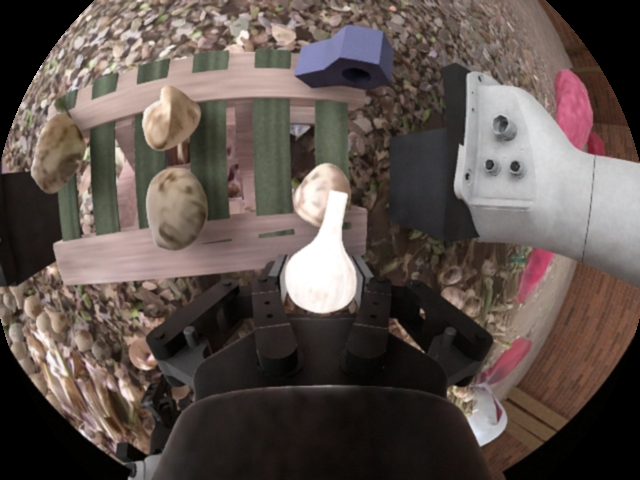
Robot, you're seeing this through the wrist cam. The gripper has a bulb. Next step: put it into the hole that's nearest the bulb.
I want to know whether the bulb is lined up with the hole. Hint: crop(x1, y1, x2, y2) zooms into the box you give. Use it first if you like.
crop(220, 20, 500, 300)
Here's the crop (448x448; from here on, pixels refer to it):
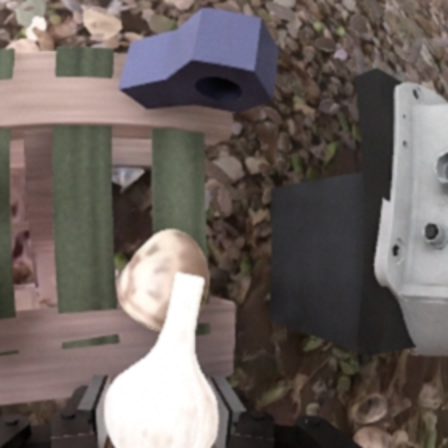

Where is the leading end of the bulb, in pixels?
(190, 274)

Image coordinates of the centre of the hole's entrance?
(218, 89)

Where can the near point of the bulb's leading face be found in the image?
(190, 274)

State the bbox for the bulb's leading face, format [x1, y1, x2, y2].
[175, 271, 205, 277]

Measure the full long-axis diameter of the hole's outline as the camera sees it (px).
48 px

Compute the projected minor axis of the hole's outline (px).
22 px

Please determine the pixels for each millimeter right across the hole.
2.5

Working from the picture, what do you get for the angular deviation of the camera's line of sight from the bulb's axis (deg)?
90°

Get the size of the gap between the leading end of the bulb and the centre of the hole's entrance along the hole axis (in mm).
78.5 mm

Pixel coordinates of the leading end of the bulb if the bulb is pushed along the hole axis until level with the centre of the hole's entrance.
(224, 90)

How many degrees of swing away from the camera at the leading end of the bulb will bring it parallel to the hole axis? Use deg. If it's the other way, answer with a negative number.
1

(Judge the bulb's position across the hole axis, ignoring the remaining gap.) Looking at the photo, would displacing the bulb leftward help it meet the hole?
Yes

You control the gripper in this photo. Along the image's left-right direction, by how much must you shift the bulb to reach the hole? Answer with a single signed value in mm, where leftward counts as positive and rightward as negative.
+2.2 mm
